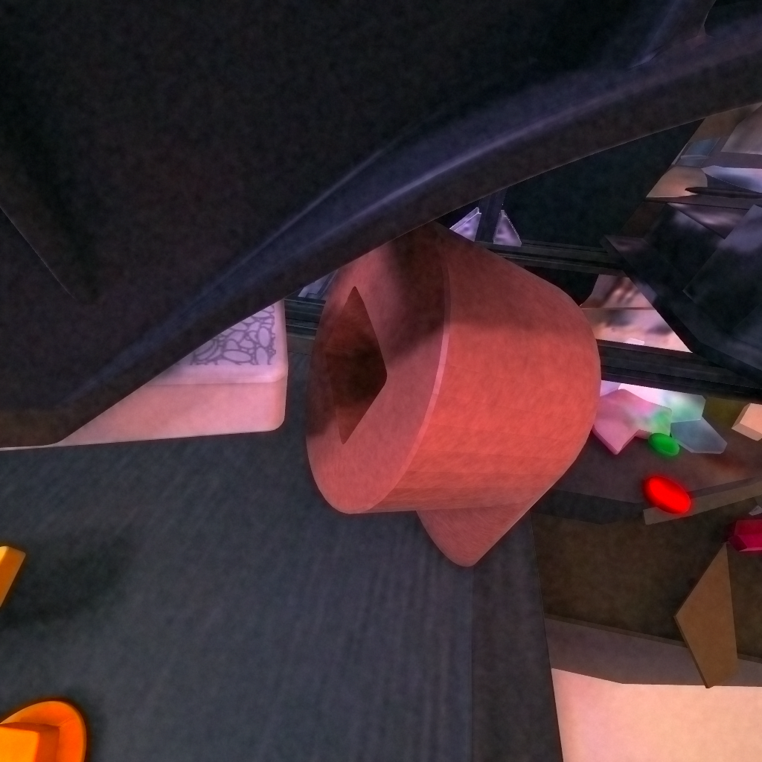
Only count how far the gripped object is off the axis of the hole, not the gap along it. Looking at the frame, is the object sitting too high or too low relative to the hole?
Too high
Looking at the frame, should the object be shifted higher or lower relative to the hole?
Lower
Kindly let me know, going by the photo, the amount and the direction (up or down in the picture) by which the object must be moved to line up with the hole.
Down, 1.6 mm
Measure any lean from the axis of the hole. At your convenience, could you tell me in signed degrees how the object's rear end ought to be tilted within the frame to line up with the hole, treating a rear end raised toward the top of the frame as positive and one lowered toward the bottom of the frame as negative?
+12°
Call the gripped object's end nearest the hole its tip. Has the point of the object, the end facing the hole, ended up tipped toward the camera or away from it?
Toward the camera
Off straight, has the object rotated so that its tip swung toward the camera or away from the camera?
Toward the camera
